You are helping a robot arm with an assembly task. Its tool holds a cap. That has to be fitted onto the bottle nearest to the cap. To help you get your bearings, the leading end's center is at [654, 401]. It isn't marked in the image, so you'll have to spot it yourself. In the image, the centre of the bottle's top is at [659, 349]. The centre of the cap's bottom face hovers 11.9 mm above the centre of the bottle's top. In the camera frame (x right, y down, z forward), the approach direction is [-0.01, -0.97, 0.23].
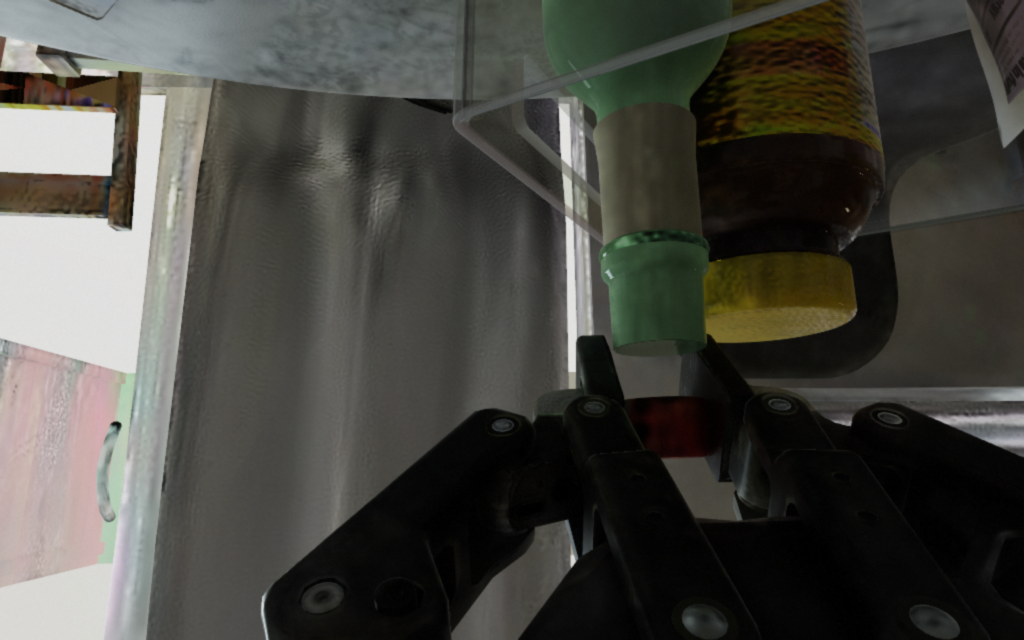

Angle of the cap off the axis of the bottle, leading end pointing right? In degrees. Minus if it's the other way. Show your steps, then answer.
Leading end at [654, 401]
10 mm back along its center line: [657, 444]
If it were straight, that would be at [656, 444]
The difference has a component of 0.9 px right
At about 4.33 px/mm, that's 0.9 / 4.33 = 0.2 mm
Its tail end leans asin(0.2 / 10) = 1° that way, so its leading end points left
=> -1

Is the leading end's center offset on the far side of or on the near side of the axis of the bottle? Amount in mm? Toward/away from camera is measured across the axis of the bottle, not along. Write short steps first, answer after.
Leading end at [654, 401], bottle at [659, 349]
Gap along the axis ≈ 11.9 mm
Pushed straight on, it lands at [651, 353]
Its miss has a component of 3.6 px to the far side
Scale that way ≈ 0.73 px/mm
Offset = 3.6 / 0.73 = 4.9 mm
=> 4.9 mm to the far side

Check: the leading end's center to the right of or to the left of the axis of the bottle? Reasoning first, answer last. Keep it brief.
Leading end at [654, 401], bottle at [659, 349]
Gap along the axis ≈ 11.9 mm
Pushed straight on, it lands at [651, 353]
Its miss has a component of 8.7 px left
Scale that way ≈ 4.27 px/mm
Offset = 8.7 / 4.27 = 2.0 mm
=> Left
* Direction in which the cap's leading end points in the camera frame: [-0.03, -0.97, 0.23]
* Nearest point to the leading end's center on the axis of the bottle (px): [662, 399]
